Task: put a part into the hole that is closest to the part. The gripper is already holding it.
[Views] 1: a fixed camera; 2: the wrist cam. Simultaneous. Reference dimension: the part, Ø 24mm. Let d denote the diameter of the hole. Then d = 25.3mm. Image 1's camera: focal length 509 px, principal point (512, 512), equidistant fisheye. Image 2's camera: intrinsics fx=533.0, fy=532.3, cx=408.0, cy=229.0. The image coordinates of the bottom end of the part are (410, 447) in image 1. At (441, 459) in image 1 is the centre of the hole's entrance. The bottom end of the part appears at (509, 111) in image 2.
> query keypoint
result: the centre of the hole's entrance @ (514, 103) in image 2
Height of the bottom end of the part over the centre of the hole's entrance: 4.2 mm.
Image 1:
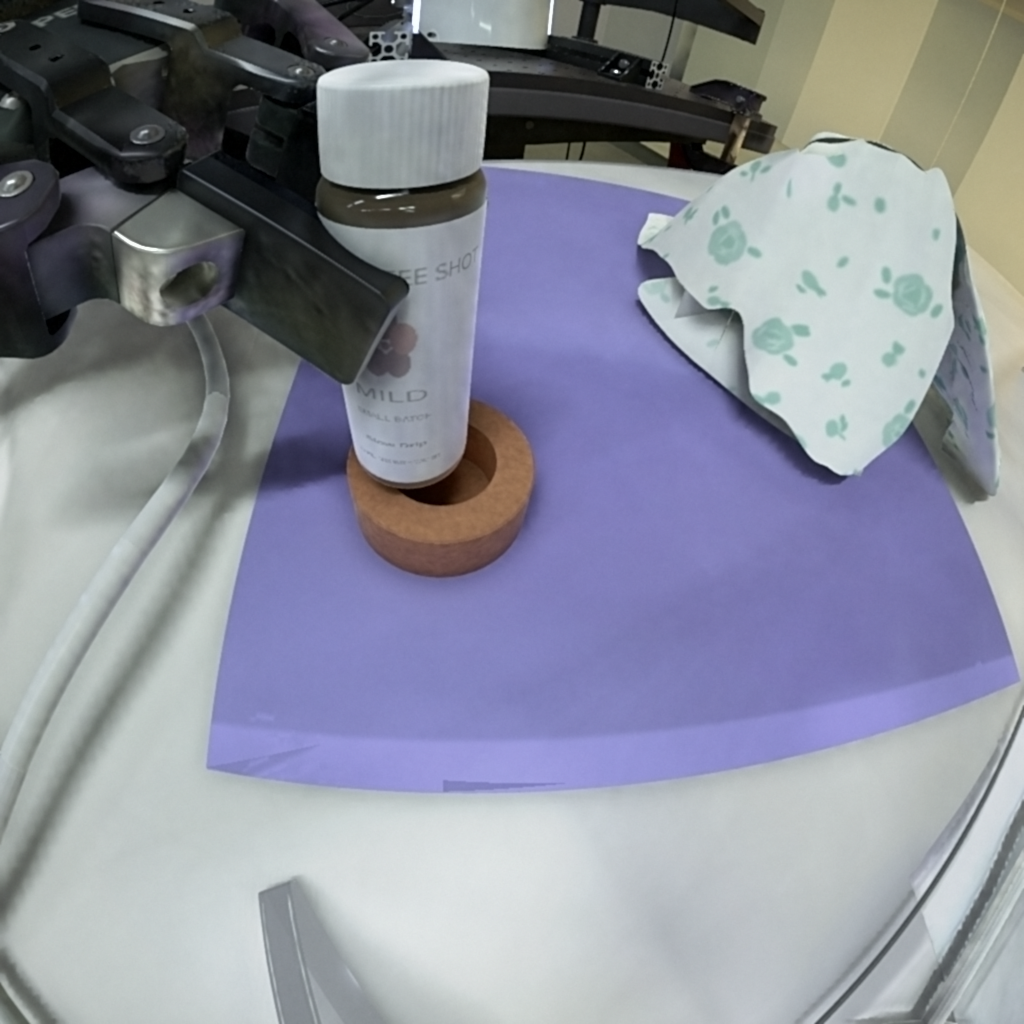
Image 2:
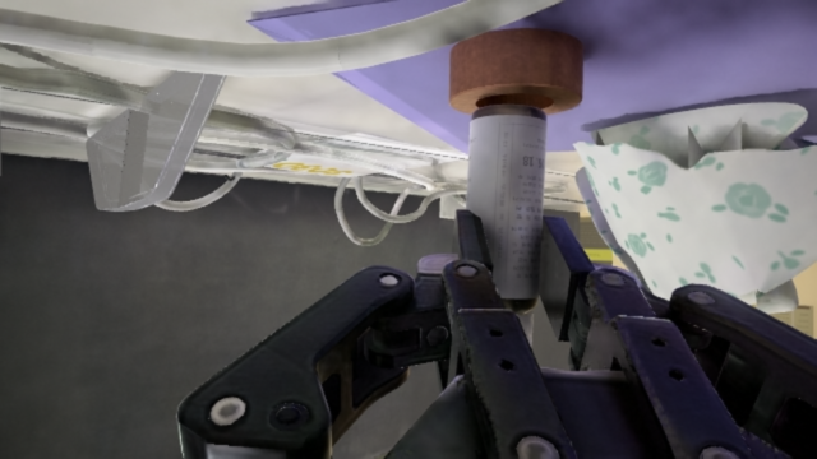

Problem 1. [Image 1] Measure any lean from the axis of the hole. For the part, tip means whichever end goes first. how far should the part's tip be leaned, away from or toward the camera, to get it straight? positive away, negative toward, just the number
-2°
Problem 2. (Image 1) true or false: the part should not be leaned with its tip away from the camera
true
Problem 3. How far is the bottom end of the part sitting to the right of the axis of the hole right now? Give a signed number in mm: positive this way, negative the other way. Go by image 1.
-6.7
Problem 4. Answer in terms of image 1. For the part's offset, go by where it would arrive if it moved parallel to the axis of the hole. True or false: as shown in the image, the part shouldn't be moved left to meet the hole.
True
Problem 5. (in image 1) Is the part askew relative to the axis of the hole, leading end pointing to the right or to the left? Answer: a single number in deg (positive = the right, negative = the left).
1
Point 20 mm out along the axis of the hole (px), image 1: (443, 395)
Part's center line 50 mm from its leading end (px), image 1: (401, 239)
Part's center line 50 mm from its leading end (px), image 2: (500, 269)
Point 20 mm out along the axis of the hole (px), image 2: (512, 164)
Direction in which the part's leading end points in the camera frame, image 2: [0.05, -1.00, 0.01]
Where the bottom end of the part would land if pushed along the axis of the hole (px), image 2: (509, 98)
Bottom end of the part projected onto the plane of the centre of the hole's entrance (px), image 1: (411, 459)
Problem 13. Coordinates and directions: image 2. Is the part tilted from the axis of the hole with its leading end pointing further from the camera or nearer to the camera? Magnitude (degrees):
0°
